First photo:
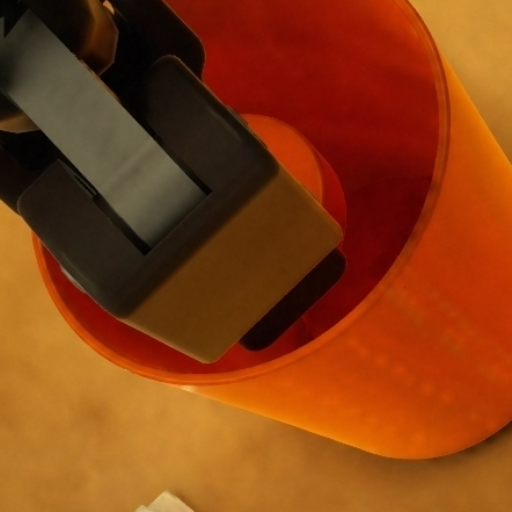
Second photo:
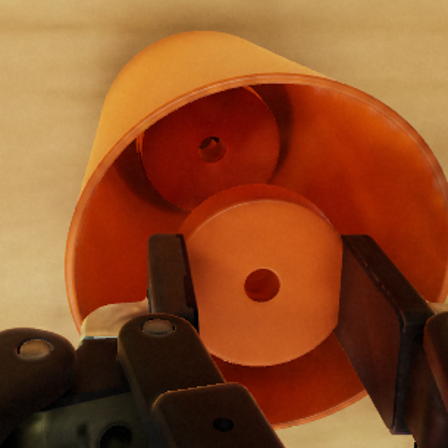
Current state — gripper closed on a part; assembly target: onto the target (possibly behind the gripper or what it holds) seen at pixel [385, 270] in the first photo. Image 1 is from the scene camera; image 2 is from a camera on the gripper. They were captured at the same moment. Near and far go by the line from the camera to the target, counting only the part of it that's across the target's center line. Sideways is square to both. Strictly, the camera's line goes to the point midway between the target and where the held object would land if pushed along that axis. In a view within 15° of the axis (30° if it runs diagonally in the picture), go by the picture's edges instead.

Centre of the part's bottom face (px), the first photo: (247, 237)
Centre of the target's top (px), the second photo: (211, 149)
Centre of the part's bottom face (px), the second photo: (253, 264)
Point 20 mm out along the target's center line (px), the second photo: (225, 178)
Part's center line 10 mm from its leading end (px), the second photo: (262, 285)
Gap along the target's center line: 43 mm
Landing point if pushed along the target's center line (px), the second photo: (218, 184)
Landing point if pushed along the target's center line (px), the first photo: (355, 317)
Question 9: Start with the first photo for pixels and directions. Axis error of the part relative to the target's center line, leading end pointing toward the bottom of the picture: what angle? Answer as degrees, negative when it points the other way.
5
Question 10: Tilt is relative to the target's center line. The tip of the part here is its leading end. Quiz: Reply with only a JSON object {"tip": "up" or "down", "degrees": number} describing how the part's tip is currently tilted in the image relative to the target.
{"tip": "down", "degrees": 5}
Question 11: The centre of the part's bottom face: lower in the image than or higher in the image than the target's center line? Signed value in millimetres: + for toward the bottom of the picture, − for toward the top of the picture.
10
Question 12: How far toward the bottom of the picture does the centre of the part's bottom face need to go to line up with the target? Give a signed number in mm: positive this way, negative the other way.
-10
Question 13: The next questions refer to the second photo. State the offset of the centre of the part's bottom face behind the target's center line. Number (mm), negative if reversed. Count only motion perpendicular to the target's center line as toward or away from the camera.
10
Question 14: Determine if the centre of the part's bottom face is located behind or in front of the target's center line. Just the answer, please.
Behind
